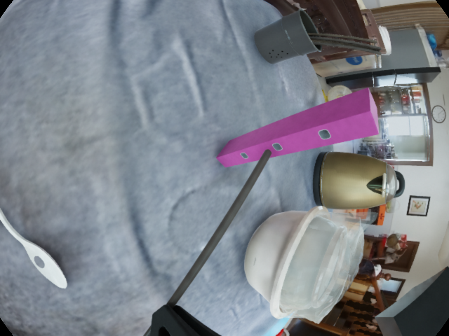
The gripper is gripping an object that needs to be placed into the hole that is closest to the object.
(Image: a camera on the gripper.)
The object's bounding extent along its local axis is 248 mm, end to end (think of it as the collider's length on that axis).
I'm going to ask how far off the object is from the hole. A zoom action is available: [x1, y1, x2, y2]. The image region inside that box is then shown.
[220, 100, 320, 200]
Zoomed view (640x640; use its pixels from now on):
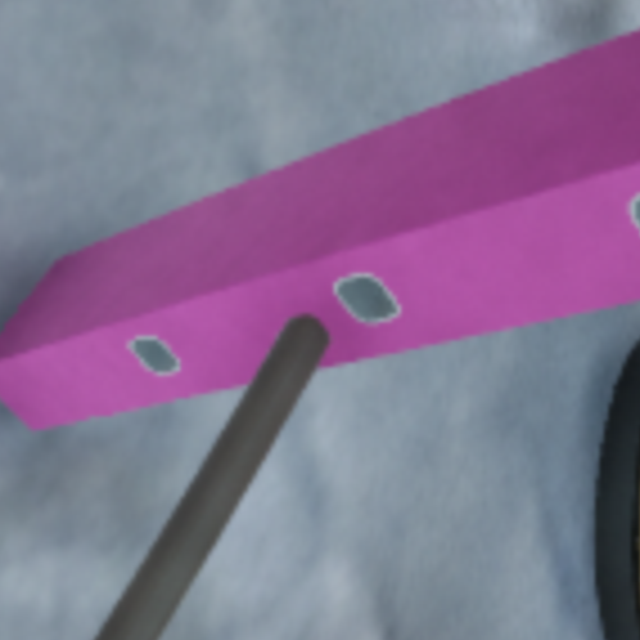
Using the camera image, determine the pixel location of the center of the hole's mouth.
(366, 299)
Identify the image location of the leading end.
(310, 327)
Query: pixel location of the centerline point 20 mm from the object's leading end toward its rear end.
(245, 441)
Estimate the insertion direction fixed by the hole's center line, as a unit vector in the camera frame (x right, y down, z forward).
[0.53, -0.73, 0.43]
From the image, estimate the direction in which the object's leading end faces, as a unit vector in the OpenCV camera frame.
[0.52, -0.74, 0.43]
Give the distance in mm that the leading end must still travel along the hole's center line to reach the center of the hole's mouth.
7.2 mm
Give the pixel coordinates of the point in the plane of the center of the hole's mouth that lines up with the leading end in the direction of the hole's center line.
(332, 291)
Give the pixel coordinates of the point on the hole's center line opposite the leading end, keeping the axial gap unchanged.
(346, 336)
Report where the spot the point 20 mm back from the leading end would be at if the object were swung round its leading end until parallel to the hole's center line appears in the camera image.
(244, 439)
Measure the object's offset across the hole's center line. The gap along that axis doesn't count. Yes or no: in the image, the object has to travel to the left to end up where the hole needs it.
No
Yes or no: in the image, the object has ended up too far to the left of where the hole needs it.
Yes
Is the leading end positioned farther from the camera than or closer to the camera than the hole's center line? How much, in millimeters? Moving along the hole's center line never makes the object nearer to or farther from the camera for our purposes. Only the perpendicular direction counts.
2.2 mm farther
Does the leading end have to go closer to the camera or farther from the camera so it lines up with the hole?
Closer
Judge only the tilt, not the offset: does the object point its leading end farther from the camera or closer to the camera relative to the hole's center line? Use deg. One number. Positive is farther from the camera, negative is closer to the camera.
-0.4
